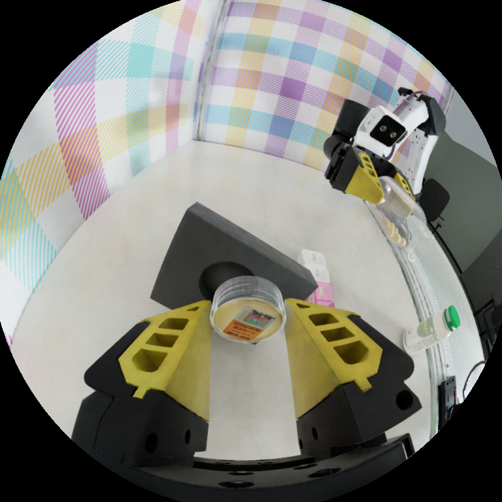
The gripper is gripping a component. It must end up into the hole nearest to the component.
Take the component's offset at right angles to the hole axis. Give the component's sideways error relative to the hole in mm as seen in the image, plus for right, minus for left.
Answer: +12.9 mm

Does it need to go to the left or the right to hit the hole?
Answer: left

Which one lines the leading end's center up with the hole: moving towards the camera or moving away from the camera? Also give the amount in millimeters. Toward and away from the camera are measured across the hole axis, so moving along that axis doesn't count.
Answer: Away, 4.5 mm

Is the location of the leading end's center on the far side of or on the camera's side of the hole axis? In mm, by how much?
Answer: Camera's side, 4.5 mm

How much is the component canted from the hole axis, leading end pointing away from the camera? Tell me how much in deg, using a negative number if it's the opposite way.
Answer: -2
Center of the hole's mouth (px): (227, 287)
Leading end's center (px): (248, 303)
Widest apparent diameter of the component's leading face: 69 px
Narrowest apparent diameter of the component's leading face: 49 px
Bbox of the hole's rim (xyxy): [198, 261, 257, 308]
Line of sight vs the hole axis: 39°
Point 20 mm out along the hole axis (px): (224, 308)
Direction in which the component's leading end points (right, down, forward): [-0.02, -0.47, 0.88]
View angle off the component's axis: 45°
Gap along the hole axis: 18.7 mm
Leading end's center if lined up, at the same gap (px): (225, 306)
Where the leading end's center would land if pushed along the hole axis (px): (247, 283)
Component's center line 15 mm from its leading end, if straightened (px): (248, 323)
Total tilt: 2°
